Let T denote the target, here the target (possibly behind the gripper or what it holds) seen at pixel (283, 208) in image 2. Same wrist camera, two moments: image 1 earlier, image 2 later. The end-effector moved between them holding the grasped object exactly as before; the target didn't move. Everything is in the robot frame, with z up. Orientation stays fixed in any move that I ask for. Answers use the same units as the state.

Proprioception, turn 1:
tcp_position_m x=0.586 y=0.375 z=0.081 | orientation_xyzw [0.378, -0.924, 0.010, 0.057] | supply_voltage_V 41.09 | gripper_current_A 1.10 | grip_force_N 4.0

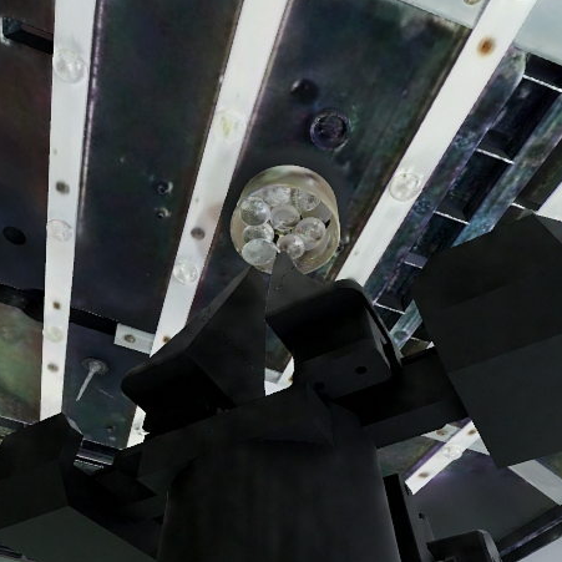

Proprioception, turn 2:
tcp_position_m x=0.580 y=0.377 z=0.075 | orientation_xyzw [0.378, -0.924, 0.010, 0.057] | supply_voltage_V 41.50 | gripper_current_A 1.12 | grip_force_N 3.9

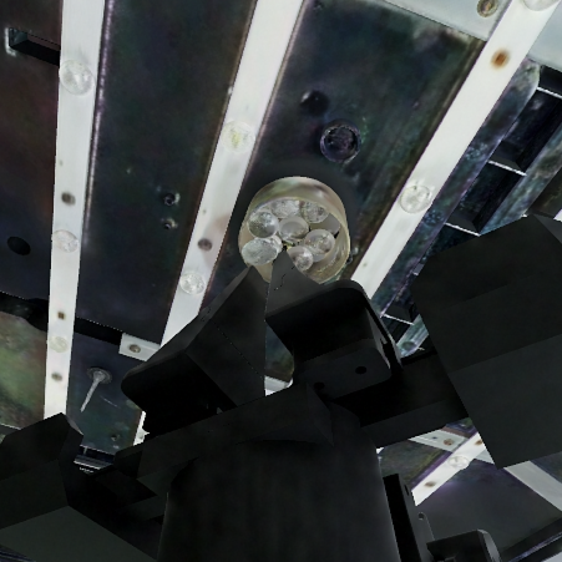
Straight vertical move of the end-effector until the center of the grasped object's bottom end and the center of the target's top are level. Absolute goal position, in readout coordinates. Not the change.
x=0.580 y=0.377 z=0.047
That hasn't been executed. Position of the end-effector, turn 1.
x=0.586 y=0.375 z=0.081
